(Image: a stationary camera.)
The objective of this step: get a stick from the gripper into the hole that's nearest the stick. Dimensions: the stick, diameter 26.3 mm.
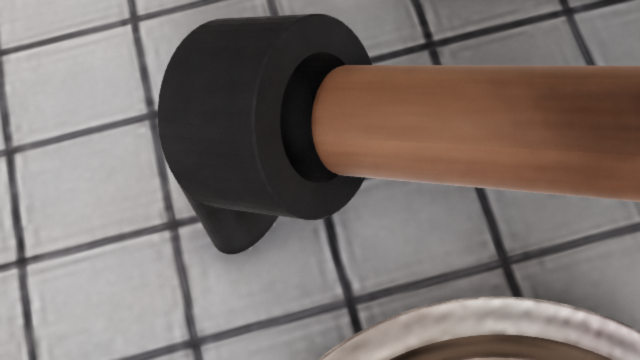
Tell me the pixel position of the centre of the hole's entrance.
[323, 118]
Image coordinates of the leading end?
[339, 120]
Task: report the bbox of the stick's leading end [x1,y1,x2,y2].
[308, 65, 367, 173]
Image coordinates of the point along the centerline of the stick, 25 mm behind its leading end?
[432, 124]
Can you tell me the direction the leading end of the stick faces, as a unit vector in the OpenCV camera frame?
[-0.82, -0.08, 0.56]
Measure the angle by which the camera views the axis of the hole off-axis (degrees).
52
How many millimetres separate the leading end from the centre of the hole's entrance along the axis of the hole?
1.3 mm
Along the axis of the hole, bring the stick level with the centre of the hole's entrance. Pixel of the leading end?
[334, 120]
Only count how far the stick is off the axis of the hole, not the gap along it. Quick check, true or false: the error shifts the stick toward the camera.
False
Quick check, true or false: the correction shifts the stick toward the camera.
True
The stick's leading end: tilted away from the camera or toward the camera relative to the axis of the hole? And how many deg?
4° toward
